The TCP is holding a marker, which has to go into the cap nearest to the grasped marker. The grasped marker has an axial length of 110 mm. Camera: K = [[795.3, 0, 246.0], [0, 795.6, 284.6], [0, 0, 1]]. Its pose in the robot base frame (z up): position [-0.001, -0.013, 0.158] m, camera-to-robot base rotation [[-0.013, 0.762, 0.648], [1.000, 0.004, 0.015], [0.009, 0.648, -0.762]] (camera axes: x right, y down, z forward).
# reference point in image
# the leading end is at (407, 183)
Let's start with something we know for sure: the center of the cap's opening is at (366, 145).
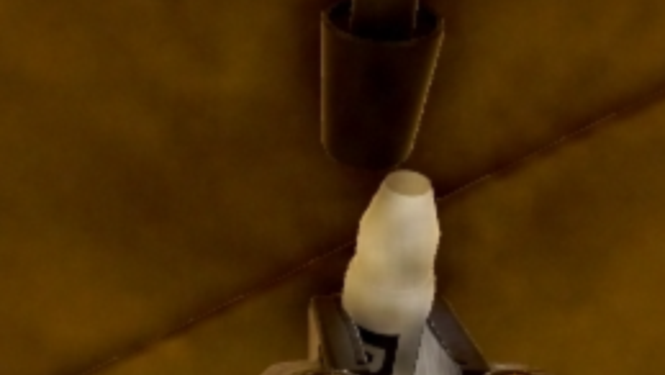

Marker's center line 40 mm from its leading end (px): (378, 344)
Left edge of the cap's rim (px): (324, 140)
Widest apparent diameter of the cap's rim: 86 px
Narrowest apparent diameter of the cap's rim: 44 px
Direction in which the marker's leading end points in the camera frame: [0.02, -0.75, -0.66]
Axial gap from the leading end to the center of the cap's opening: 5.3 mm
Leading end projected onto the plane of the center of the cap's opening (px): (412, 156)
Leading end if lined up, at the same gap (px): (363, 171)
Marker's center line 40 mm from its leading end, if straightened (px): (379, 346)
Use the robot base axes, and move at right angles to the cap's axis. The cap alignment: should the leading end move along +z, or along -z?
-z
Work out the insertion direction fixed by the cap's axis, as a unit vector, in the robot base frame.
[-1.00, 0.00, 0.01]
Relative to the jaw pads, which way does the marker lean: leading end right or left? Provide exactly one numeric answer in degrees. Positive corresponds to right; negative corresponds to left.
0
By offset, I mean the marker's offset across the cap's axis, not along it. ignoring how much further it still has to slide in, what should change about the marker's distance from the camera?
make it farther
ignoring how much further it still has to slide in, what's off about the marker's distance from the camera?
it's too close
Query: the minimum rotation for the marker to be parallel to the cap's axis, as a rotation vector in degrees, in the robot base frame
[0, -1, 0]
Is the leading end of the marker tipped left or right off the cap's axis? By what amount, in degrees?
0°
